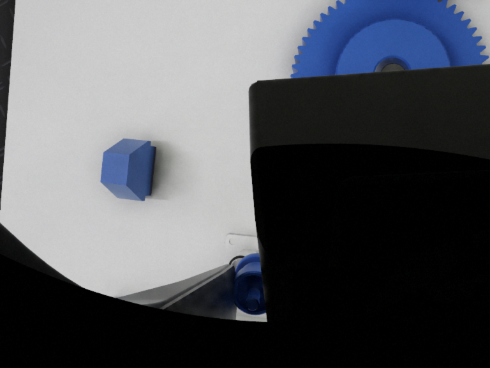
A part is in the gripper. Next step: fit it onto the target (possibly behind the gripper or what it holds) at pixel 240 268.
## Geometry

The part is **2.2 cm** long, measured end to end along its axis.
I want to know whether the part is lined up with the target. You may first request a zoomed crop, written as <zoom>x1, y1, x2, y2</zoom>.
<zoom>190, 210, 300, 320</zoom>
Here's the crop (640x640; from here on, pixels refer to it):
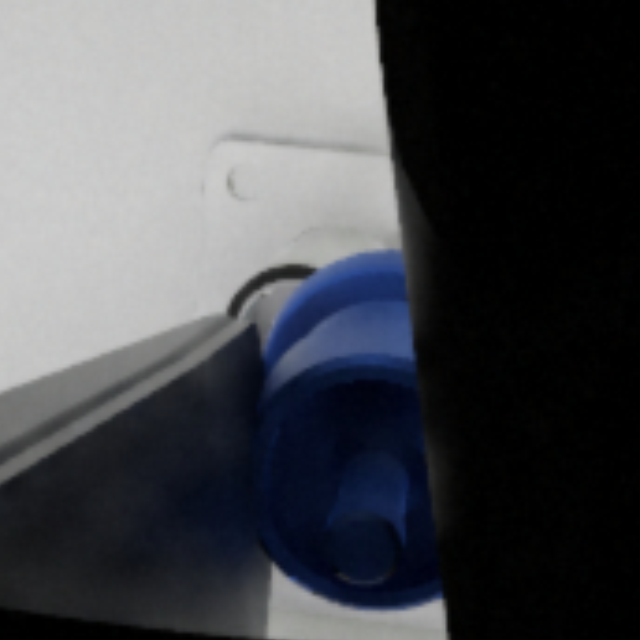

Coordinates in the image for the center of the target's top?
(294, 341)

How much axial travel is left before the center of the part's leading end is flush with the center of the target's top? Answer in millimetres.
Hard to tell when looking along the axis: probably 0 to 14 mm. A look from the side would settle it.

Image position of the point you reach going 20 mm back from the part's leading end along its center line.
(366, 528)

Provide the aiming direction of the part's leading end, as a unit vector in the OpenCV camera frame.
[0.10, -0.17, 0.98]

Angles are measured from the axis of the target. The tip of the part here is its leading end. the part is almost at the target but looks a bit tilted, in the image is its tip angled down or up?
its tip is angled up.

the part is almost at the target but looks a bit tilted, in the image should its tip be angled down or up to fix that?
its tip should be angled down.

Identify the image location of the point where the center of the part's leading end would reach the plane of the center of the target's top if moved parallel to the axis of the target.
(398, 369)

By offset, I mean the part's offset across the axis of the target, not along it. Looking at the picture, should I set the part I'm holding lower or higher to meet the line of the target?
higher

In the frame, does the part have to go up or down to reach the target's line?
It has to go up in the frame.
